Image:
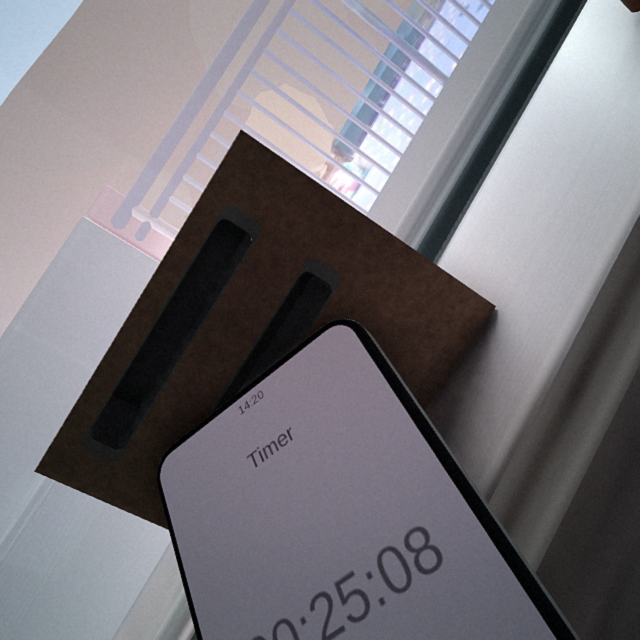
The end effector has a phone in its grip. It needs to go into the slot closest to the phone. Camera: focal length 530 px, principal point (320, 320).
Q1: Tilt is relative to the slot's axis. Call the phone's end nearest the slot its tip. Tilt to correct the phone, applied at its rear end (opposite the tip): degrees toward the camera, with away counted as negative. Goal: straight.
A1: 33°
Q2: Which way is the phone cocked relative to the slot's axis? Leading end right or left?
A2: left
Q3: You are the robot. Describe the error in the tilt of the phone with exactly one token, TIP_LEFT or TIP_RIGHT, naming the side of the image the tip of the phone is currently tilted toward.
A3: TIP_LEFT
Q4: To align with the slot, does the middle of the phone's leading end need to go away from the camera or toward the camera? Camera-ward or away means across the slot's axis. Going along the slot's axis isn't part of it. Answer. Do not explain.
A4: away
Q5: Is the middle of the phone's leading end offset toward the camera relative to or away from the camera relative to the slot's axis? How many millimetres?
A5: toward, 1 mm
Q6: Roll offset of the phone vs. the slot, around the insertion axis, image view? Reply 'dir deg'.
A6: cw 14
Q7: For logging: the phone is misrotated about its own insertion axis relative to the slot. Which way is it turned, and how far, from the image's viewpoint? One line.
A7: clockwise 14 degrees
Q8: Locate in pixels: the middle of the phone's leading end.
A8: (253, 390)
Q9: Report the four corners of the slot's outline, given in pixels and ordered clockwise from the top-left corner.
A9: (304, 268), (335, 287), (203, 490), (172, 476)
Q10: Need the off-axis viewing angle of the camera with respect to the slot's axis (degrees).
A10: 21 degrees
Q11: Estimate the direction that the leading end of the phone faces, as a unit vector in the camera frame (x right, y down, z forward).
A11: [-0.41, -0.67, 0.61]
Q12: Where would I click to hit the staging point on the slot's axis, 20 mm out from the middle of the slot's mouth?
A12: (256, 409)
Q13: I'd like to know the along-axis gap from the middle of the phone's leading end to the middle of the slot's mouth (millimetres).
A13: 8 mm
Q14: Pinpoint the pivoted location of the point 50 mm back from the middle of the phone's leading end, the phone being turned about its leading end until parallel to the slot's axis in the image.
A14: (267, 483)
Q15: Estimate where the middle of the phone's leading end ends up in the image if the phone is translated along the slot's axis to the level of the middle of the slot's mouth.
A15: (251, 380)
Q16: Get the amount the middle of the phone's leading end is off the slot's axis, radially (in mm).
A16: 1 mm
